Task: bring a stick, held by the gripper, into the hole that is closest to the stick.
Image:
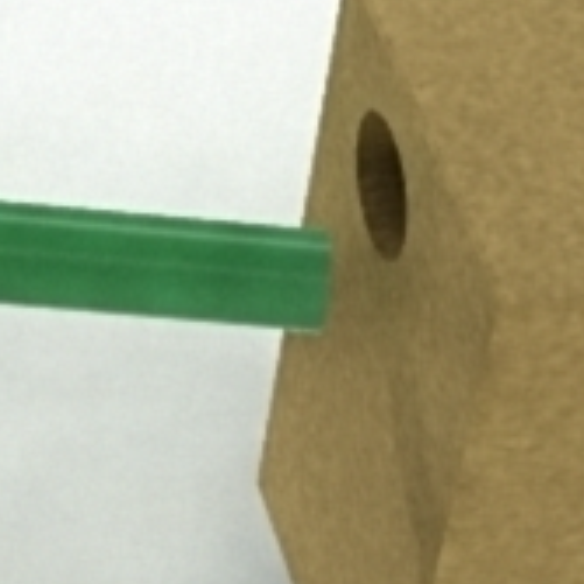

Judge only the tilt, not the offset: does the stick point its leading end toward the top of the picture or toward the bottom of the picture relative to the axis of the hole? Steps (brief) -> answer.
Leading end at [323, 281]
20 mm back along its center line: [68, 260]
If it were straight, that would be at [75, 316]
The difference has a component of 56.7 px toward the top of the picture
At about 13.11 px/mm, that's 56.7 / 13.11 = 4.3 mm
Its tail end leans asin(4.3 / 20) = 12° that way, so its leading end points toward the bottom of the picture
Answer: Down
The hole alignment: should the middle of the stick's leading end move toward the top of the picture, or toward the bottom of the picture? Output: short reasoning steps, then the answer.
Leading end at [323, 281], hole at [381, 186]
Gap along the axis ≈ 4.6 mm
Pushed straight in, it lands at [379, 273]
Its miss has a component of 86.1 px toward the bottom of the picture
Scale that way ≈ 12.94 px/mm
Offset = 86.1 / 12.94 = 6.7 mm
Answer: Up
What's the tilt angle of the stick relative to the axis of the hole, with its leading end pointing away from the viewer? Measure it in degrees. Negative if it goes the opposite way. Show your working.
If it were straight, the stick would be seen about 73° from end-on
It's seen about 84° from end-on
Its tail end leans 84 - 73 = 11° away from the viewer, so its leading end points toward the viewer
Answer: -11
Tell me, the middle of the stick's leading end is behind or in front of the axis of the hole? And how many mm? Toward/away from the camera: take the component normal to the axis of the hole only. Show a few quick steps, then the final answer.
Leading end at [323, 281], hole at [381, 186]
Gap along the axis ≈ 4.6 mm
Pushed straight in, it lands at [379, 273]
Its miss has a component of 14.0 px away from the viewer
Scale that way ≈ 3.93 px/mm
Offset = 14.0 / 3.93 = 3.6 mm
Answer: Behind, 3.6 mm
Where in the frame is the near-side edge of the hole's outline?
[405, 181]
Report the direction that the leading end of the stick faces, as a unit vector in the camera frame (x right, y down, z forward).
[1.00, 0.09, 0.05]
